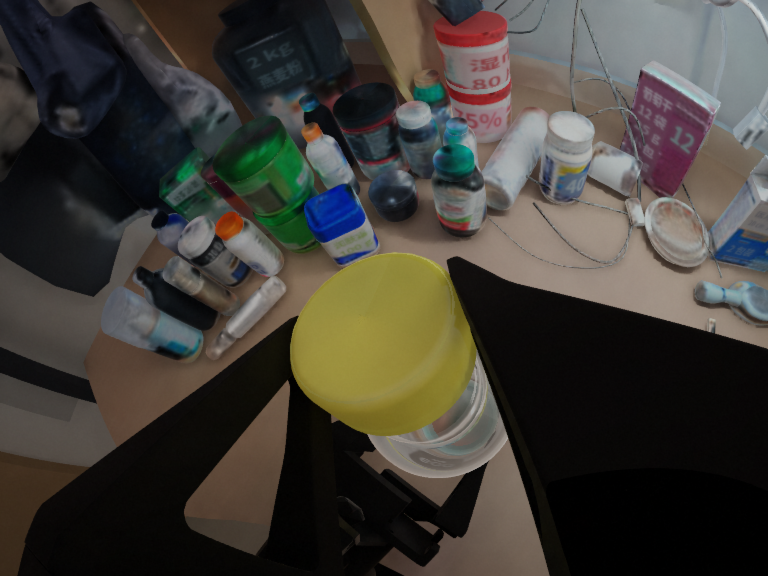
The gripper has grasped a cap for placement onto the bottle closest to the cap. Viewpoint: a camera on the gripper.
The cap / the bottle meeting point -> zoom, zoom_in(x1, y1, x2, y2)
zoom_in(250, 220, 570, 540)
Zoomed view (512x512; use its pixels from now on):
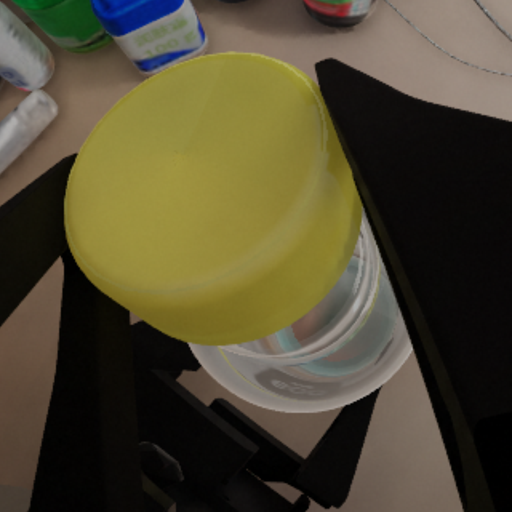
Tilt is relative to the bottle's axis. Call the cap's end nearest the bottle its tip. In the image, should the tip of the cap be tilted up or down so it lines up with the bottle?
up
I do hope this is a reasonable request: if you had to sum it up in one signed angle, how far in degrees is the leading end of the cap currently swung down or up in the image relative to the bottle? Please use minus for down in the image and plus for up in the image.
-17°
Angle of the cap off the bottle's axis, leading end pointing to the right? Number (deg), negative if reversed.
8
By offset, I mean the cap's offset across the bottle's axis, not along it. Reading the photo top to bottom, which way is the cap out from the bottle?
Toward the top
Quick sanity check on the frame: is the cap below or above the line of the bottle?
Above
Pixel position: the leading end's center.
[233, 221]
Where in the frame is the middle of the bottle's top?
[263, 253]
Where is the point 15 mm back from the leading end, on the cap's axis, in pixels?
[193, 169]
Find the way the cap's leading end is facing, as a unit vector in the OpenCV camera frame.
[0.39, 0.63, 0.67]
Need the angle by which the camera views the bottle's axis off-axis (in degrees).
15 deg
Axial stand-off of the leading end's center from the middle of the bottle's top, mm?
Can't tell exactly when looking along the axis: roughly 9 to 20 mm. A look from the side would settle it.
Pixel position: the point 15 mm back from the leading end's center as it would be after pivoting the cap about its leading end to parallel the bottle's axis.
[205, 196]
